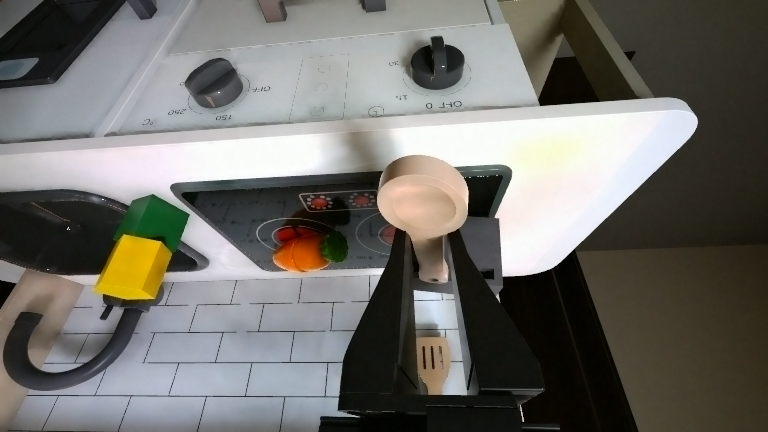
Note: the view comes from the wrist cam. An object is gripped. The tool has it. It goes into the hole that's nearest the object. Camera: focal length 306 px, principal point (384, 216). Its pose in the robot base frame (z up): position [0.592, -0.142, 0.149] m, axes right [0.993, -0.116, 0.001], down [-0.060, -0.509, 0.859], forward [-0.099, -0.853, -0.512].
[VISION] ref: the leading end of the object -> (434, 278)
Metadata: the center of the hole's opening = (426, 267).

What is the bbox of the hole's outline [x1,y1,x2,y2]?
[412, 261, 439, 274]
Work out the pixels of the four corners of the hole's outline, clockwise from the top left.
(413, 261), (439, 263), (439, 274), (412, 271)
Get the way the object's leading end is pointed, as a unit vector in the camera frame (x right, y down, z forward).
[0.18, 0.43, 0.89]
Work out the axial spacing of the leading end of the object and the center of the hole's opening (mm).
10.0
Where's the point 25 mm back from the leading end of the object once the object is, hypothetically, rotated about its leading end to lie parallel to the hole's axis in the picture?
(435, 265)
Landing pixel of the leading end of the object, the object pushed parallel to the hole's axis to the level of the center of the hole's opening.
(433, 282)
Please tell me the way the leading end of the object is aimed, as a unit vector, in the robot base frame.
[0.06, -0.99, -0.09]
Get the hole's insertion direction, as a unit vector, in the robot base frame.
[-0.02, -1.00, 0.00]
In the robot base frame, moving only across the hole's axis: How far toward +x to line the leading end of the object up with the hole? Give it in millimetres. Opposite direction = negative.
-5.0
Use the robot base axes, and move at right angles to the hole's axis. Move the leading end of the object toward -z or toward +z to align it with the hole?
-z
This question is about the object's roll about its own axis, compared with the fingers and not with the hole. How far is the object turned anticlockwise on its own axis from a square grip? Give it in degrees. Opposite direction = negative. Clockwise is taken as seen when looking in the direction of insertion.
-9
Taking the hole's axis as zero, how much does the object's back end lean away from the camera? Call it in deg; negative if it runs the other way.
-6
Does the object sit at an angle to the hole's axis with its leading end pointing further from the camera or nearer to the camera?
further
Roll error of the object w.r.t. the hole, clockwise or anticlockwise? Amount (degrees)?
1 degree clockwise
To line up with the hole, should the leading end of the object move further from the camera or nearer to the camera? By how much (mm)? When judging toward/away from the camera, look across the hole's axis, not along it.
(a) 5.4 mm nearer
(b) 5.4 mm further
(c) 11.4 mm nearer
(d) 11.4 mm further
d
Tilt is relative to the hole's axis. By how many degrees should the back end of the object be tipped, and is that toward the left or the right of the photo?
4°, toward the right.
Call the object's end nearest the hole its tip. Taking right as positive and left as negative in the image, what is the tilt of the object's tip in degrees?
4°
